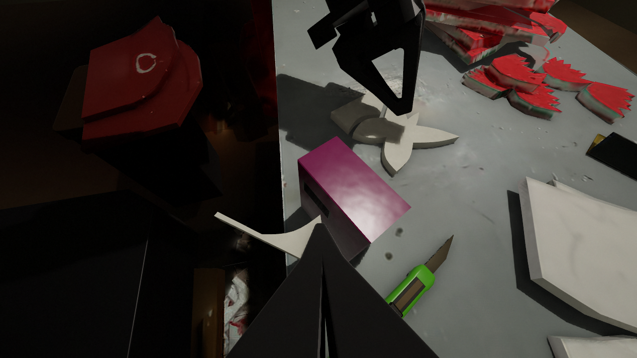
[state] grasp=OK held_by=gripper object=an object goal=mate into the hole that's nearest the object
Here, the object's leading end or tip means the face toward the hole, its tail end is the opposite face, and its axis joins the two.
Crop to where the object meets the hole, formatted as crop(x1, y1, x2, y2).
crop(280, 140, 390, 250)
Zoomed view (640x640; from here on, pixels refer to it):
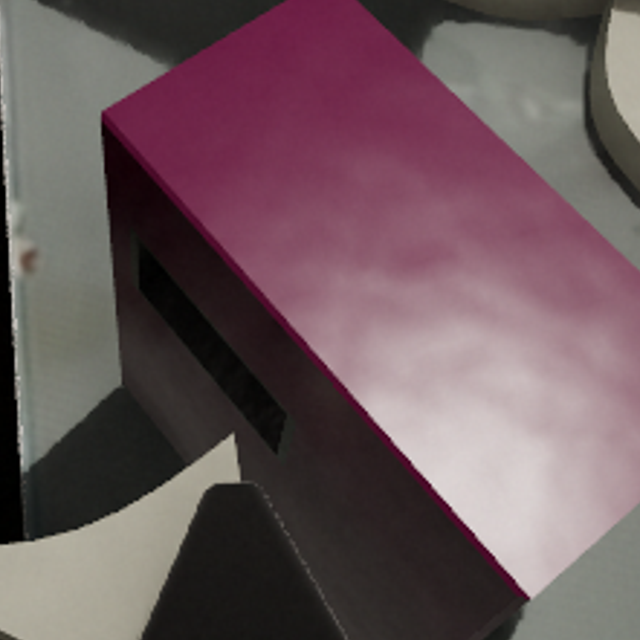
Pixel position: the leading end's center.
(234, 448)
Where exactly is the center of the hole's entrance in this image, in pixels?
(207, 347)
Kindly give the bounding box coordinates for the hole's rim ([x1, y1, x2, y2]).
[136, 236, 286, 455]
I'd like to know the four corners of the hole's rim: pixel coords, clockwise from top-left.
(136, 236), (286, 414), (276, 455), (139, 289)
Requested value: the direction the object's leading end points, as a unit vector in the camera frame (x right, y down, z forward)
[0.42, -0.80, 0.44]
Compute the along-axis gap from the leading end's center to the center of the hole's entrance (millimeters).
6.0
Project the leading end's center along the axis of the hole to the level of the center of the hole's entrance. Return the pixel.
(280, 414)
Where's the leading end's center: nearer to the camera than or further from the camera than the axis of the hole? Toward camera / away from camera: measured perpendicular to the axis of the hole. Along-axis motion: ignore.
Nearer
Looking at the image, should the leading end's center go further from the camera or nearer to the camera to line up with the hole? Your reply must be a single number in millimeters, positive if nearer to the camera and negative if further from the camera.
-7.8
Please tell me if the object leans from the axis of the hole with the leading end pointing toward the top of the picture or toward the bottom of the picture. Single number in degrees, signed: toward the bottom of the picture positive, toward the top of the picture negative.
-26
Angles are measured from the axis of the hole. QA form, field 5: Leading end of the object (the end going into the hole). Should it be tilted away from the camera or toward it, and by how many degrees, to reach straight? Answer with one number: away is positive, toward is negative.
-6°
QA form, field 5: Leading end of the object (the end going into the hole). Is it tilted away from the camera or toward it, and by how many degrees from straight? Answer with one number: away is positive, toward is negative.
6°
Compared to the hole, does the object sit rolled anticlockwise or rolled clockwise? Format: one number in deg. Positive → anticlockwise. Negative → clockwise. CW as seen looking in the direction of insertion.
3
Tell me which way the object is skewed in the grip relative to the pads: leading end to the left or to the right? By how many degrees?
27° right
